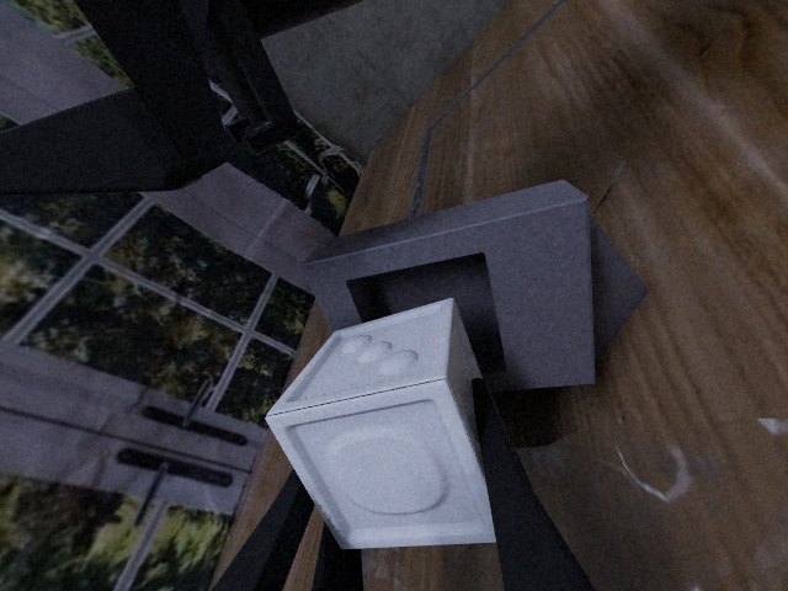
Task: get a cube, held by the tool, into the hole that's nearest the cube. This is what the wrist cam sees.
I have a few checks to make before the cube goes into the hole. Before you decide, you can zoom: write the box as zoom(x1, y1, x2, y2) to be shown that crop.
zoom(250, 160, 650, 560)
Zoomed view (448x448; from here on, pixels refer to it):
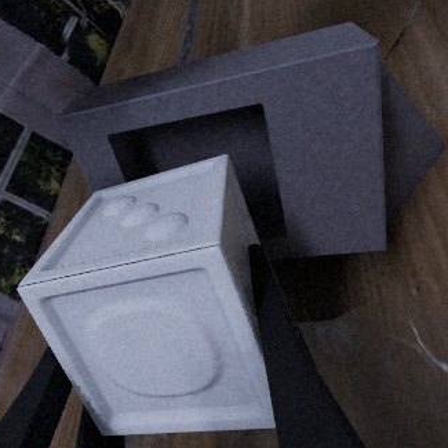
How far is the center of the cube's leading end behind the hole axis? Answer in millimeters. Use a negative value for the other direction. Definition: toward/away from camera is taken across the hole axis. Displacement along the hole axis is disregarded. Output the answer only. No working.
19.5
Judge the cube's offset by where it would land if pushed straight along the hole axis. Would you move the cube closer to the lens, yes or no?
Yes
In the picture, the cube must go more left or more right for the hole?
More right
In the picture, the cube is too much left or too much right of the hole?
Too much left
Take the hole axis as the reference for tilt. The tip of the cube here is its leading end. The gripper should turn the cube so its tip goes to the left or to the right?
So the tip goes to the left.
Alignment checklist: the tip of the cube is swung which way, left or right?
right
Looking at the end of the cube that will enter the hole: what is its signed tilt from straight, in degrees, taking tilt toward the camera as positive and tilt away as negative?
-9°
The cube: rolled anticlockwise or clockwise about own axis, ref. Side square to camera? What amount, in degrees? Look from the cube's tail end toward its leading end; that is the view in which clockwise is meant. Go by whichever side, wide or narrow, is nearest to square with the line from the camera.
anticlockwise, 33 deg
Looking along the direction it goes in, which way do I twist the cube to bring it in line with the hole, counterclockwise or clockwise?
Twist it 6° clockwise.
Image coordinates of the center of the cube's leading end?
[182, 235]
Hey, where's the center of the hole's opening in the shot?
[199, 186]
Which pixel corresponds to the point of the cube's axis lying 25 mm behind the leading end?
[171, 279]
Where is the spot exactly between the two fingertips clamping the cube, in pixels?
[173, 269]
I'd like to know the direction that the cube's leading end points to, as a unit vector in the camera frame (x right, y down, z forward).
[0.20, -0.35, 0.92]
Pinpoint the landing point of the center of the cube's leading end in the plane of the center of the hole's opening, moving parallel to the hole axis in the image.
[184, 225]
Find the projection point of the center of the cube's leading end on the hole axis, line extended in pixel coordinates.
[198, 195]
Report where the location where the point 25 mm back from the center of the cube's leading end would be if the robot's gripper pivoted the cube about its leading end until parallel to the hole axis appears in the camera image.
[172, 289]
